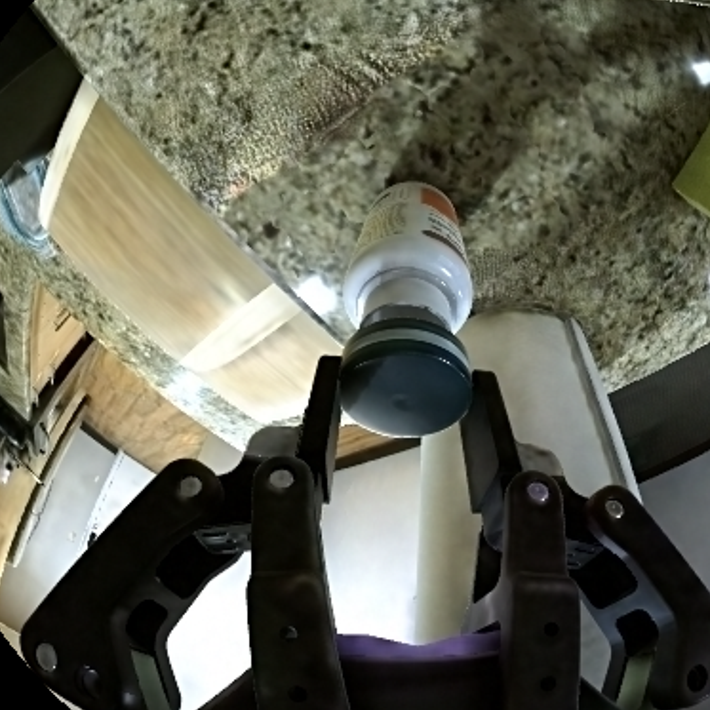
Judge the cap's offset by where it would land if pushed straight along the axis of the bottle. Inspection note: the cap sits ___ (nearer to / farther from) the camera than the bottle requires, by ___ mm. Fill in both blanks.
Farther from, 1.6 mm
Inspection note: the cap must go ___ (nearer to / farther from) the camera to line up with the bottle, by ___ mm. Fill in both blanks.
Nearer to, 1.6 mm
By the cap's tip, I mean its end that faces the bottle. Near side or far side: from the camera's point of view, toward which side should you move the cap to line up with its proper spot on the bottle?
Near side
